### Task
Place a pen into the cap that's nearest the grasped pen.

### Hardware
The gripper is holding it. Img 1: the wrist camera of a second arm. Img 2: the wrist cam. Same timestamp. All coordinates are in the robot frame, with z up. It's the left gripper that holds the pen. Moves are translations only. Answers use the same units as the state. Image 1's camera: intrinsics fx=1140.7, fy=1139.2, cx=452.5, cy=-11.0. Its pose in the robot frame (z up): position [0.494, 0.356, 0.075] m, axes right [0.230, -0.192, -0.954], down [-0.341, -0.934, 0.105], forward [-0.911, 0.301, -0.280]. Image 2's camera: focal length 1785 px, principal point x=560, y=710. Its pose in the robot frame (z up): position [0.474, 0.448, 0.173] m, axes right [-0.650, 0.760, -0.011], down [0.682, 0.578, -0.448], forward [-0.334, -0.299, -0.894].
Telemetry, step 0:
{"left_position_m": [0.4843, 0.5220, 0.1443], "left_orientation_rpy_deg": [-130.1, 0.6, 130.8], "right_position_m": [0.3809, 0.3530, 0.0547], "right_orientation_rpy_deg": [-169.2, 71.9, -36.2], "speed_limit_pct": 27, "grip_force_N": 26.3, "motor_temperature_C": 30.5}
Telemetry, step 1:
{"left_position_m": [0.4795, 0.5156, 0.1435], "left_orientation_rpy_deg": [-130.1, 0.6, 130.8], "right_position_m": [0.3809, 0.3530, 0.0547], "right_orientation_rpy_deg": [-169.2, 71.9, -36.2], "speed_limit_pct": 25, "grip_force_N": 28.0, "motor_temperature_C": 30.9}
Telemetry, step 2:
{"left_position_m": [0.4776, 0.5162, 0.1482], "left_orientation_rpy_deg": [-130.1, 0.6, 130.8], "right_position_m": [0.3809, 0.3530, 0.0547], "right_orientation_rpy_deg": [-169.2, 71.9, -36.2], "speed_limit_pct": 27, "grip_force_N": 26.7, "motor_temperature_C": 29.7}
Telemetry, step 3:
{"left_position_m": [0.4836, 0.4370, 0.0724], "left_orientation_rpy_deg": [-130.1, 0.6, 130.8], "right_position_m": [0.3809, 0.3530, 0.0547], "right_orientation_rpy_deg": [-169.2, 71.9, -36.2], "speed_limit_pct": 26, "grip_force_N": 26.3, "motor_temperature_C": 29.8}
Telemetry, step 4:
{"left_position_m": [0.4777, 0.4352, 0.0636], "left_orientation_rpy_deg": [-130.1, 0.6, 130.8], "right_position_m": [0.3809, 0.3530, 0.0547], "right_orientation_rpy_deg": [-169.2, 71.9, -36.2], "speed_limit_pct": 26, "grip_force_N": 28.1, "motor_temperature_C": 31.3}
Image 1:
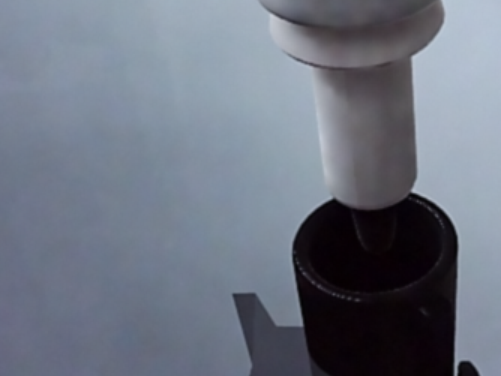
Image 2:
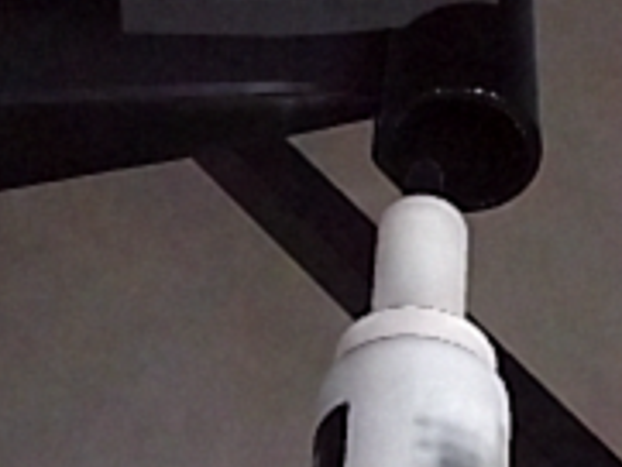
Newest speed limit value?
26%
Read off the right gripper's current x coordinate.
0.3809
